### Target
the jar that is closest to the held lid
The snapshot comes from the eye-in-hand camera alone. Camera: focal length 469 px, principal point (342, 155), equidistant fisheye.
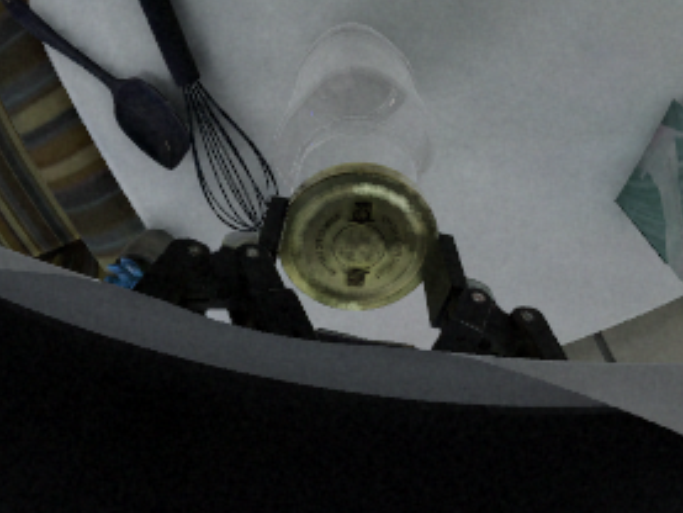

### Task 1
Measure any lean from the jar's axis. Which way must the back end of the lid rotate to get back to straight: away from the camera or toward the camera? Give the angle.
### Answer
Away from the camera, 7°

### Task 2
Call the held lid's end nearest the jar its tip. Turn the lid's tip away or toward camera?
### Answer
toward

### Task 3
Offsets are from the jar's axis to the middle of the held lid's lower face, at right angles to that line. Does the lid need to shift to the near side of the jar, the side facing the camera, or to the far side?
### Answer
near

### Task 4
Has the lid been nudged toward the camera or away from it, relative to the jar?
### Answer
Away from it

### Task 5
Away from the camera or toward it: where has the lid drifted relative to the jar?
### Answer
Away from it
